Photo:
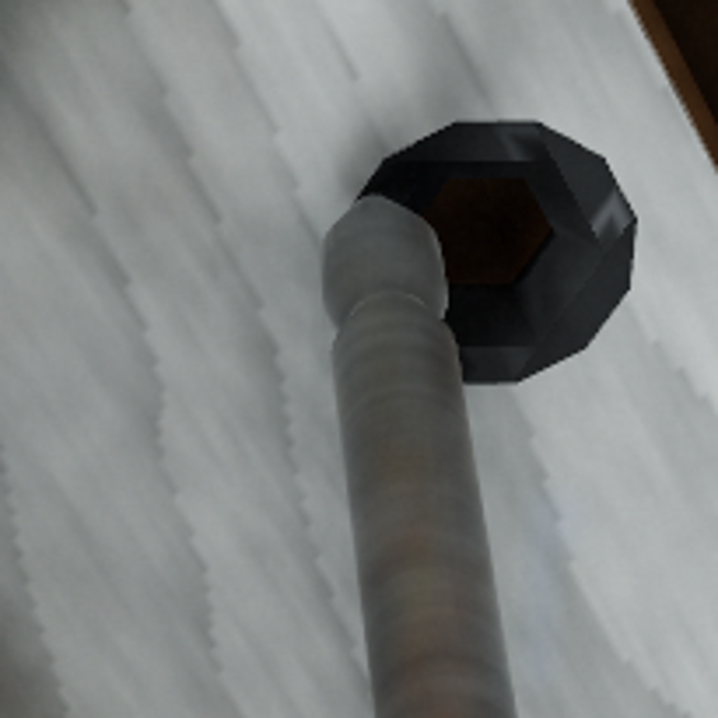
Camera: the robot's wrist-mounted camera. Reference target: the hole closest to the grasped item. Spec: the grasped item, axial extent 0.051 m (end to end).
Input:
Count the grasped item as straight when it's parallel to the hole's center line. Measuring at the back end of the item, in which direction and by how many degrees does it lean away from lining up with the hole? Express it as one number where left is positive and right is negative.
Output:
+2°
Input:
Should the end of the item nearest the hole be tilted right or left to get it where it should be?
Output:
left
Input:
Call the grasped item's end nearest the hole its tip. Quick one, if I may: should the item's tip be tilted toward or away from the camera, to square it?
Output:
Away
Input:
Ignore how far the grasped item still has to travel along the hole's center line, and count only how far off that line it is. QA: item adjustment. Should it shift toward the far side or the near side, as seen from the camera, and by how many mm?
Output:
Far side, 3 mm
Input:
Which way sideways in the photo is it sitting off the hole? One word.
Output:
left
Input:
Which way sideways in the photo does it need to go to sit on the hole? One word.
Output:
right
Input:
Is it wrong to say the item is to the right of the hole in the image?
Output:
Yes
